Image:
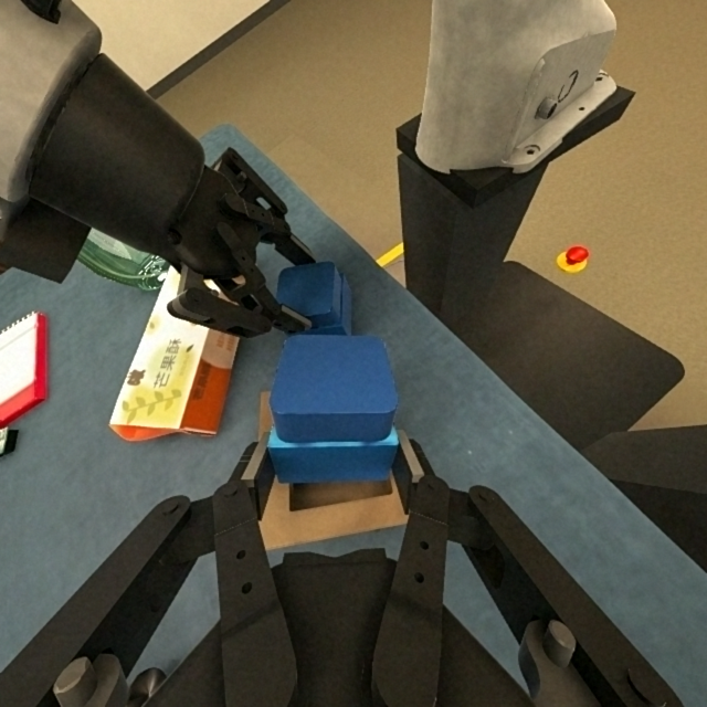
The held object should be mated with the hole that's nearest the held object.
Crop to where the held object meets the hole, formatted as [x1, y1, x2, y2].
[180, 310, 430, 560]
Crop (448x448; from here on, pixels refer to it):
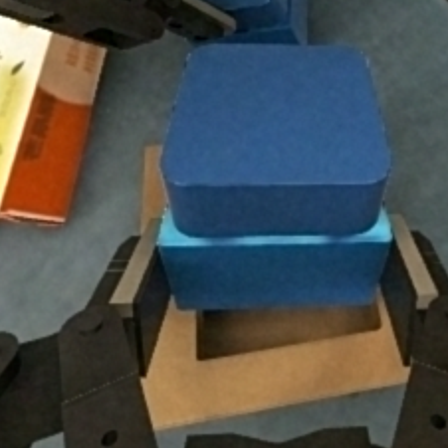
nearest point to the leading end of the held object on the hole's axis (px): (280, 238)
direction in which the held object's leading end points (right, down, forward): [-0.05, 0.78, 0.62]
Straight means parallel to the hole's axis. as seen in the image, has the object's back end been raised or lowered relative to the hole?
it's been raised.
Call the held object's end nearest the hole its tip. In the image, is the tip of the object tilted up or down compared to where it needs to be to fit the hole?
down
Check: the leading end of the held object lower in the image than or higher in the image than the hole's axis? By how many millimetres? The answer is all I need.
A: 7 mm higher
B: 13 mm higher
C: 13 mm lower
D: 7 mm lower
A
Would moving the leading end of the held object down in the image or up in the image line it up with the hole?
down
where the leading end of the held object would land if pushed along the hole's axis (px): (277, 230)
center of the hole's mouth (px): (281, 247)
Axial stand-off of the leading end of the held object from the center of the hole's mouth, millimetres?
Can't tell exactly from nearly end-on: probably 4 to 24 mm. A side view would settle it.
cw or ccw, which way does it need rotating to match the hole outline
ccw
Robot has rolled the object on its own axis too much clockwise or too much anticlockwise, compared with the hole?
clockwise
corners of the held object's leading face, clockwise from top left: (202, 155), (350, 154), (374, 304), (175, 310)
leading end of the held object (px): (277, 220)
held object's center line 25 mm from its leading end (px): (277, 177)
